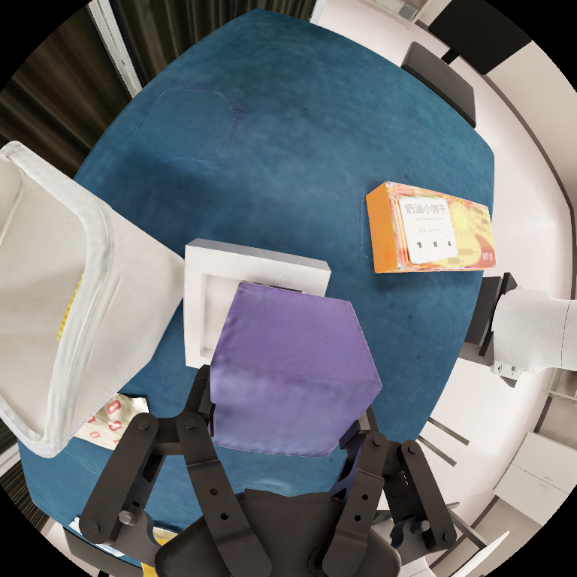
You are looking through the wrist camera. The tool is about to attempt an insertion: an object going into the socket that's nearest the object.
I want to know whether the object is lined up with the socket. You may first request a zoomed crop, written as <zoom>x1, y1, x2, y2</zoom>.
<zoom>120, 170, 420, 470</zoom>
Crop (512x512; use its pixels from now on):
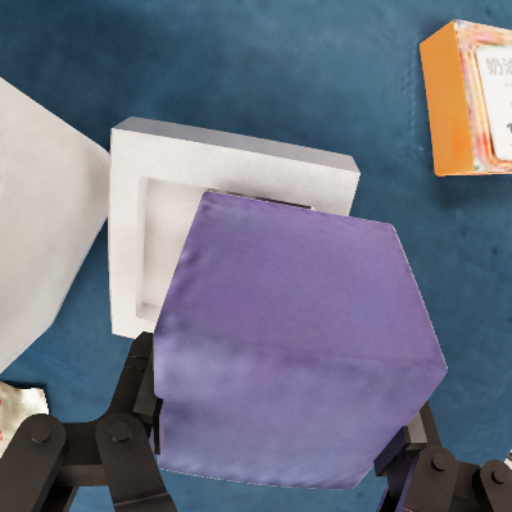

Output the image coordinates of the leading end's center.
x=282, y=283

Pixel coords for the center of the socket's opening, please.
x=215, y=269

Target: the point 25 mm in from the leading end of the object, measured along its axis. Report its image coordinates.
x=281, y=328

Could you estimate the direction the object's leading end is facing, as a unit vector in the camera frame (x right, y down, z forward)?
[0.00, -0.47, 0.88]

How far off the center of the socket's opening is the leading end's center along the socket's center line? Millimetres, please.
11 mm

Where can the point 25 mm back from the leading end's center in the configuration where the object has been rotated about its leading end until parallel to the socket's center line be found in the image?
x=282, y=324

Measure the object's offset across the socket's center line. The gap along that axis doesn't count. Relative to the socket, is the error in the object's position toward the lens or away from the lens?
Toward the lens

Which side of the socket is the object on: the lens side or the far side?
the lens side

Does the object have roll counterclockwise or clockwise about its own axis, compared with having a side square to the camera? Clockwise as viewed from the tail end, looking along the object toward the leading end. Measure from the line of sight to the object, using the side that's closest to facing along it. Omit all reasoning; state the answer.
Clockwise

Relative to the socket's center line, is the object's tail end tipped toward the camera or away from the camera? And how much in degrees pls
4° away

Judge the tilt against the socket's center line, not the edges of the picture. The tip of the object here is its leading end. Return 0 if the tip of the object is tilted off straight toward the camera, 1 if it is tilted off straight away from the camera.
0

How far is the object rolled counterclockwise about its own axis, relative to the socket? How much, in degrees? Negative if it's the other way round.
-1

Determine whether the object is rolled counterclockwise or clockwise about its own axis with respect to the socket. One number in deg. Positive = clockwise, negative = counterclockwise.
+1
